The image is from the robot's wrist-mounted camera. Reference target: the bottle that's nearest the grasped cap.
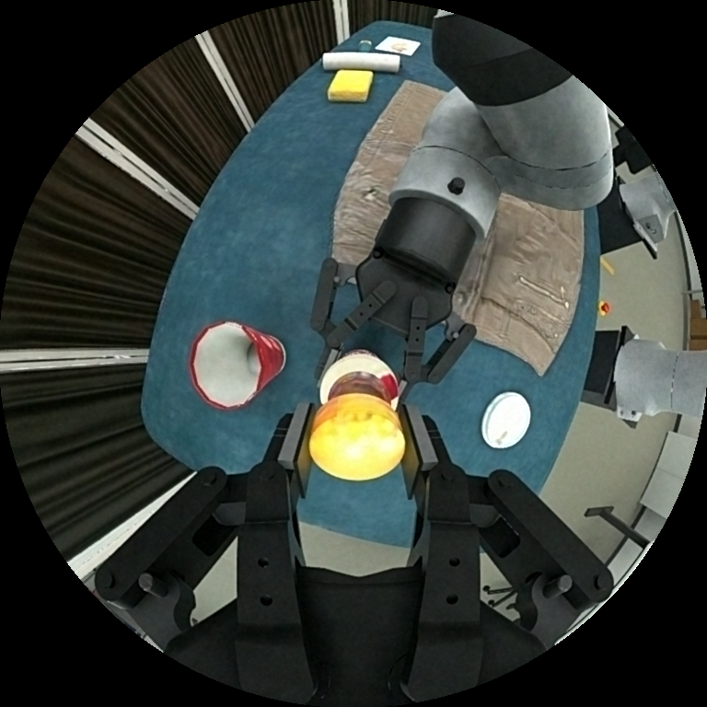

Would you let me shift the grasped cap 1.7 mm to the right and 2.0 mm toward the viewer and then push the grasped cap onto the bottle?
No. Tilt the grasped cap's rear end 18° toward the viewer, pivoting on its leading end. Then make that move, and guide it straight on.
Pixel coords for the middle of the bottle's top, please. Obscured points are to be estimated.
(359, 410)
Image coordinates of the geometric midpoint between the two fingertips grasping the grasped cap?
(357, 428)
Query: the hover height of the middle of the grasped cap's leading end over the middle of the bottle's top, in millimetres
22.4
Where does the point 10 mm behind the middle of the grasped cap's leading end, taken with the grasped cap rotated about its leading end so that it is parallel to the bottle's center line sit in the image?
(355, 436)
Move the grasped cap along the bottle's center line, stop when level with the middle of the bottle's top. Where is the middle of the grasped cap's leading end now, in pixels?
(356, 413)
